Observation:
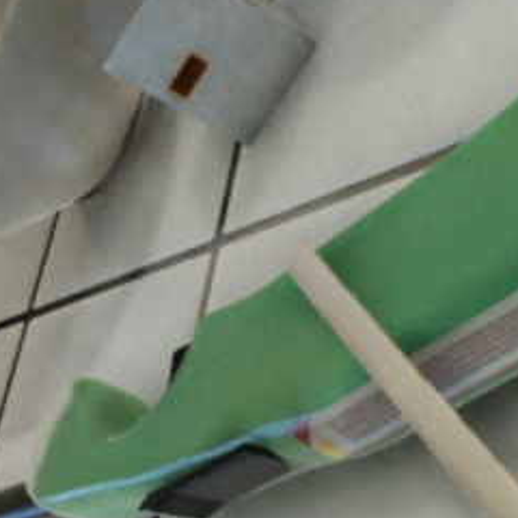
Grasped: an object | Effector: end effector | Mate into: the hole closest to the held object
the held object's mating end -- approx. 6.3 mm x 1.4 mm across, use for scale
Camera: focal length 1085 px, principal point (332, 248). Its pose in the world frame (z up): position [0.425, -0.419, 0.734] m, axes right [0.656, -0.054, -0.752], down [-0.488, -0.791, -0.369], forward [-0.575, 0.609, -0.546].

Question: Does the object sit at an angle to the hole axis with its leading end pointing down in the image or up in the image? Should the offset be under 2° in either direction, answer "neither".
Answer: neither
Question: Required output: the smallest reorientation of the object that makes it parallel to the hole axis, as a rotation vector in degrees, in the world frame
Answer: [-5, -2, -2]
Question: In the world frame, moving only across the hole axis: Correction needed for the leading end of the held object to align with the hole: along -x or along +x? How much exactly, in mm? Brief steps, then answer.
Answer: Move right ≈ 1.7 mm, along [0.53, 0.27, -0.80]
Move down in the image ≈ -1.0 mm, along [-0.71, -0.36, -0.60]
x: 1.7 × 0.53 + -1.0 × -0.71 = 1.6 mm
Answer: +x, 1.6 mm
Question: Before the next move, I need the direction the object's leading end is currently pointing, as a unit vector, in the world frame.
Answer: [-0.49, 0.87, 0.09]
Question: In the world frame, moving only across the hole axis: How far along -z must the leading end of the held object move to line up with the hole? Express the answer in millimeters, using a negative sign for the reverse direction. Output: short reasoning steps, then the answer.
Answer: Move right ≈ 1.7 mm, along [0.53, 0.27, -0.80]
Move down in the image ≈ -1.0 mm, along [-0.71, -0.36, -0.60]
z: 1.7 × -0.8 + -1.0 × -0.6 = -0.8 mm
Answer: 0.8
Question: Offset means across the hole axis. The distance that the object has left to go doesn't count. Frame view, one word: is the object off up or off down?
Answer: down
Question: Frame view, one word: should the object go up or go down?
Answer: up
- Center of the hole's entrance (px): (188, 76)
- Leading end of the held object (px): (295, 254)
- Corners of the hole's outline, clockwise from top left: (190, 53), (208, 63), (186, 98), (168, 88)
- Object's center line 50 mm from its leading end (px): (435, 423)
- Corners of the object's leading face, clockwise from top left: (301, 239), (307, 241), (288, 270), (283, 267)
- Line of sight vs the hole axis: 25°
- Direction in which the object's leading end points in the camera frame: [-0.43, -0.48, 0.76]
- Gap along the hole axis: 87.0 mm
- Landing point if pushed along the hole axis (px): (181, 81)
